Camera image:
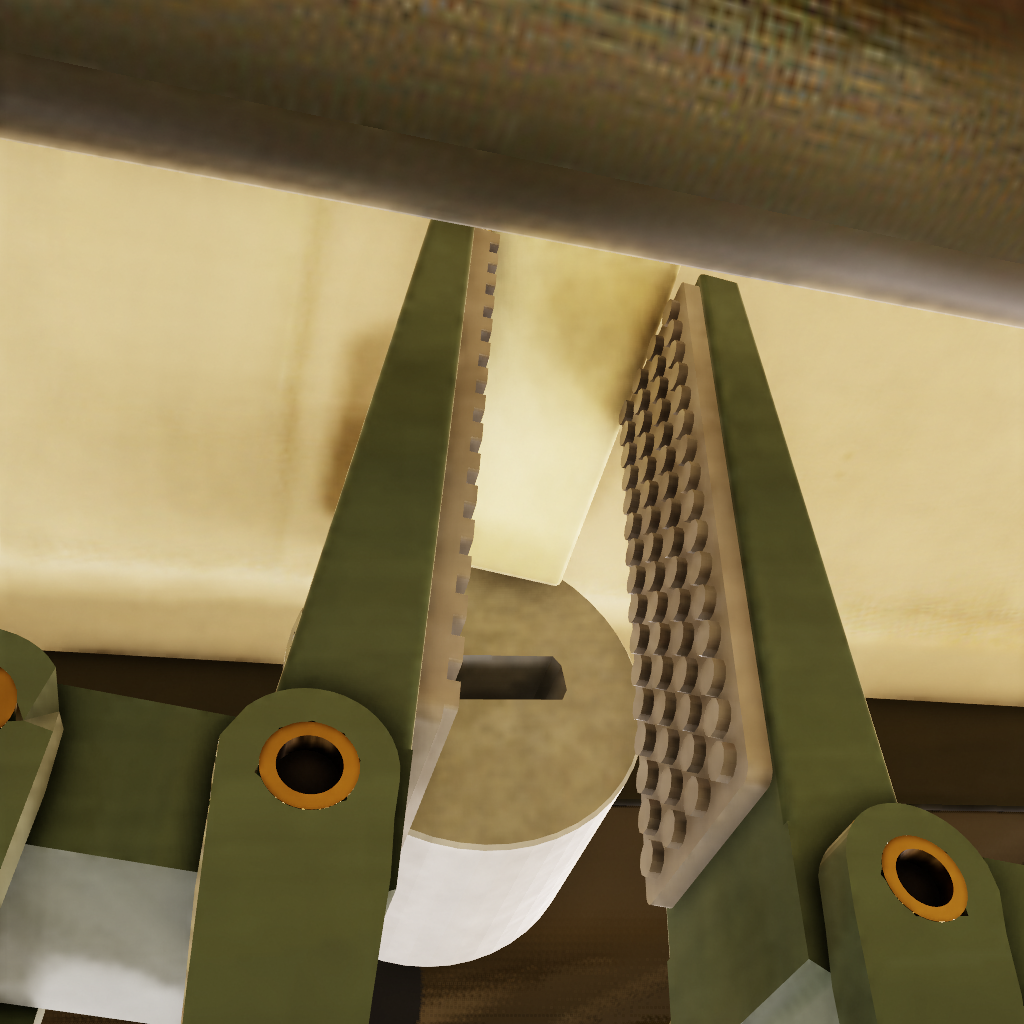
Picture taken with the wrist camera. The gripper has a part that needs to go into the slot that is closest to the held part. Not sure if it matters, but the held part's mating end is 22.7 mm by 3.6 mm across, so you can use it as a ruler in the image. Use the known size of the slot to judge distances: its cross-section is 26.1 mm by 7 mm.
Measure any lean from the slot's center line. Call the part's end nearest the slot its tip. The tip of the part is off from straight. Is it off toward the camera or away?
toward

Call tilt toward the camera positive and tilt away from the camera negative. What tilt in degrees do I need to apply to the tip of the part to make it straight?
-10°

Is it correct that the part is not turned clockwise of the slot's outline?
No

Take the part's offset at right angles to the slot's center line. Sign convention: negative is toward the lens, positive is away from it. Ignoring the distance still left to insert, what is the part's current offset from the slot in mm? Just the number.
17
